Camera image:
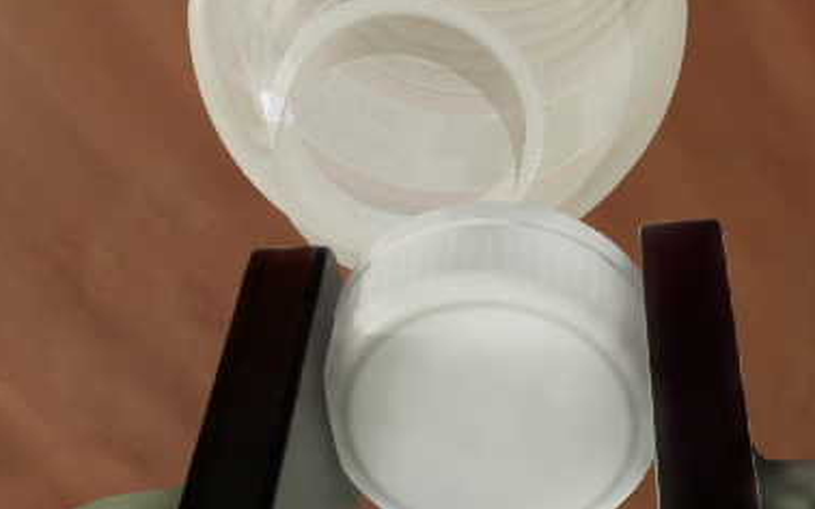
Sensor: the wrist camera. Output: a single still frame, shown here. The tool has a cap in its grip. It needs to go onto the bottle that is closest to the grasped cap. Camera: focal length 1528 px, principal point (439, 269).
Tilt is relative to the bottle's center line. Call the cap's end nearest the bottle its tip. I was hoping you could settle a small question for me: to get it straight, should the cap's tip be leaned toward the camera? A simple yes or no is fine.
No
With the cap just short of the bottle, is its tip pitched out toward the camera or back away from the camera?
Out toward the camera
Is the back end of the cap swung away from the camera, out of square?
Yes
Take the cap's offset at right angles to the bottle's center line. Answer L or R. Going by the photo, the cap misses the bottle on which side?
R
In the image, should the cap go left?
Yes
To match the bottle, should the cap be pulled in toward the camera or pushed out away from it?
Pulled in
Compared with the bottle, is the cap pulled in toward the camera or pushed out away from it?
Pushed out
